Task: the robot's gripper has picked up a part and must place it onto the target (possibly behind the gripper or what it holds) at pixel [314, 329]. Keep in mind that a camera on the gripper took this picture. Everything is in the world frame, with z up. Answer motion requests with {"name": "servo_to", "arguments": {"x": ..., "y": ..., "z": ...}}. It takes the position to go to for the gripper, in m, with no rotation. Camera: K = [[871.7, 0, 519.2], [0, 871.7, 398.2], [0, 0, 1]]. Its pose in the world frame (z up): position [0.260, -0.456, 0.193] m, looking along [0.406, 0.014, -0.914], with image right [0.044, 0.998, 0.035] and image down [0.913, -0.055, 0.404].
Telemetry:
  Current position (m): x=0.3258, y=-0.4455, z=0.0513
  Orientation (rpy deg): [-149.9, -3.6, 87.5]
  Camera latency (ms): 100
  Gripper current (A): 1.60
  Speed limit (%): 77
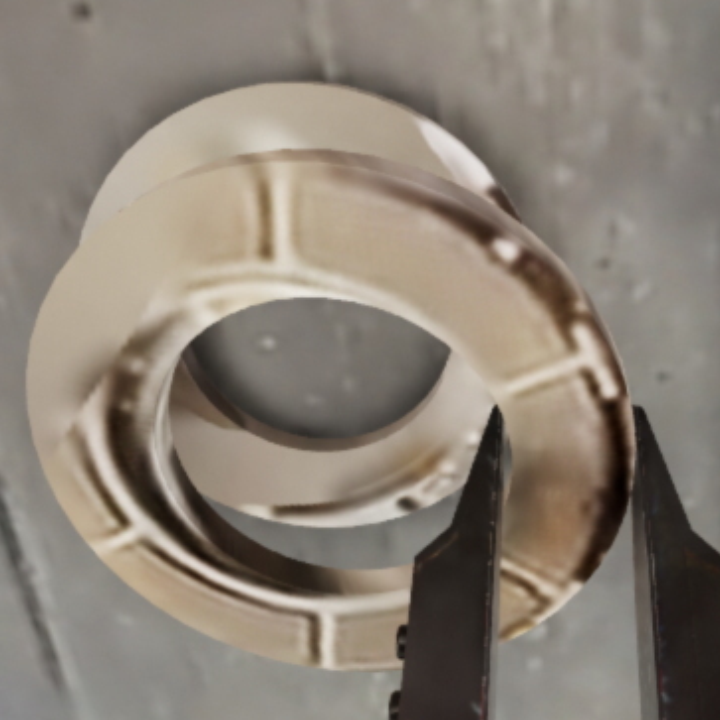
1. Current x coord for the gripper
0.3258
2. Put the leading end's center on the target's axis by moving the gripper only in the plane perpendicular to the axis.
{"name": "servo_to", "arguments": {"x": 0.3199, "y": -0.4576, "z": 0.0513}}
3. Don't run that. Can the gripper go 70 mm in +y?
{"name": "servo_to", "arguments": {"x": 0.3258, "y": -0.3755, "z": 0.0513}}
